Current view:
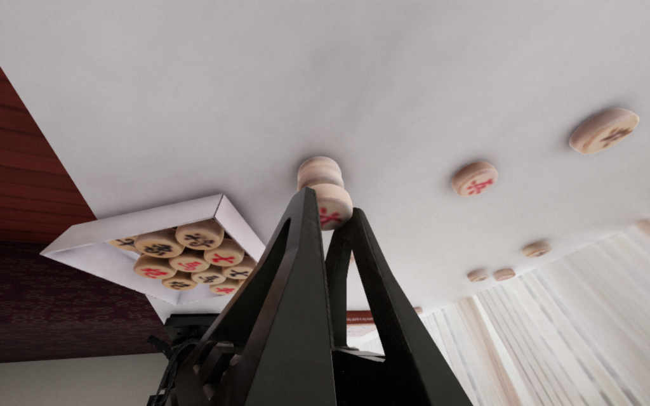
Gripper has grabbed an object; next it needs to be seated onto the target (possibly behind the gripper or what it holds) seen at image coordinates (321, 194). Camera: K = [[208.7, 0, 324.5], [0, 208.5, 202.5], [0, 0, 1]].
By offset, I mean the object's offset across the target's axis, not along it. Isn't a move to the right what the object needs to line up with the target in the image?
No
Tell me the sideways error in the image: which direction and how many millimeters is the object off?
Right, 1.0 mm
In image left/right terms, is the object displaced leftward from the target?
No
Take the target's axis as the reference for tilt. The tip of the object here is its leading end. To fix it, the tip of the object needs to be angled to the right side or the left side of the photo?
It needs to be angled to the left side.
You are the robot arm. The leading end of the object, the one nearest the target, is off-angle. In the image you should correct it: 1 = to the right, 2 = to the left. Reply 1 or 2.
2
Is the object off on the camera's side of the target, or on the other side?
the camera's side
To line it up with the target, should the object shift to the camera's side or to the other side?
the other side
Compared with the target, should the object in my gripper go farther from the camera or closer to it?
It should go farther from the camera.
